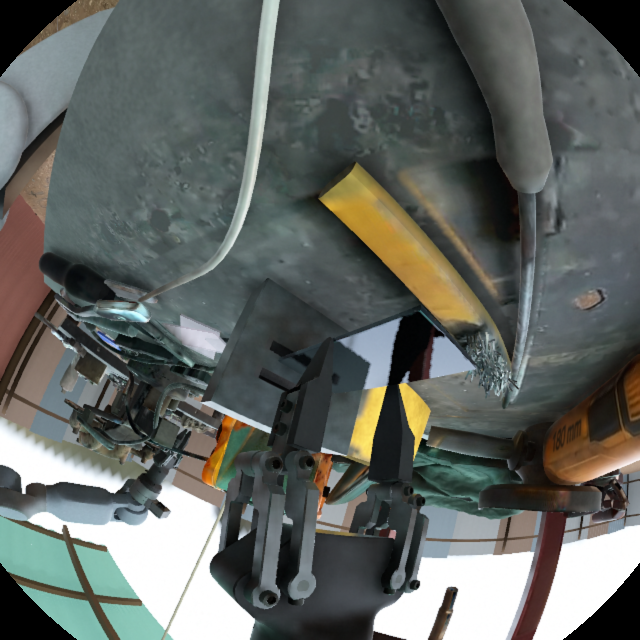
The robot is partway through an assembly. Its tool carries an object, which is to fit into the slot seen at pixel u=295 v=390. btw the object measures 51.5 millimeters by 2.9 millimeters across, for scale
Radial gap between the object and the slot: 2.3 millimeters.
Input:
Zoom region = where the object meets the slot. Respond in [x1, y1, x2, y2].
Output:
[190, 210, 510, 530]
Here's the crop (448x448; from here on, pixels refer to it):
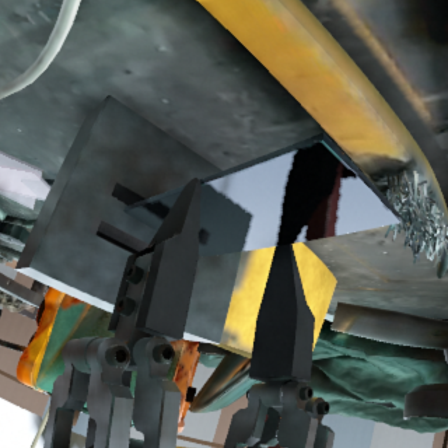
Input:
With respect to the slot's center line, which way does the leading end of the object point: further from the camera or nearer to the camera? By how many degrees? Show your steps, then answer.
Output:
If it were straight, the object would be seen about 35° from end-on
It's seen about 35° from end-on
Its rear end leans 35 - 35 = 0°
So: 0 deg
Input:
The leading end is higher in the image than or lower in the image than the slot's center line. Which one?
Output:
higher
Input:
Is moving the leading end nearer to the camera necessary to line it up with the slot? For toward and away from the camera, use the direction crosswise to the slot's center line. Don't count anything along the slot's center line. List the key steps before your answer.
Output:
Leading end at (165, 233), slot at (148, 252)
Gap along the axis ≈ 0.5 mm
Pushed straight in, it lands at (165, 233)
Its miss has a component of 20.4 px further from the camera
Scale that way ≈ 1.71 px/mm
Offset = 20.4 / 1.71 = 11.9 mm
So: yes
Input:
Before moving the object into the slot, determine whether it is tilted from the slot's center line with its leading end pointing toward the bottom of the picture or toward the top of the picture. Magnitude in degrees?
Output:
up, 1 deg
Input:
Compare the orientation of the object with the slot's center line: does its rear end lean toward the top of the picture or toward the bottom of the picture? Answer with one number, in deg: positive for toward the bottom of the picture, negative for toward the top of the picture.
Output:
1
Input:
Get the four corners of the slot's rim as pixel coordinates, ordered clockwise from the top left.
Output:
(101, 220), (194, 267), (190, 280), (95, 234)
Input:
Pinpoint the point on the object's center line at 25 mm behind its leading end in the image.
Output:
(197, 226)
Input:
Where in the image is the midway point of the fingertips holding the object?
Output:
(243, 210)
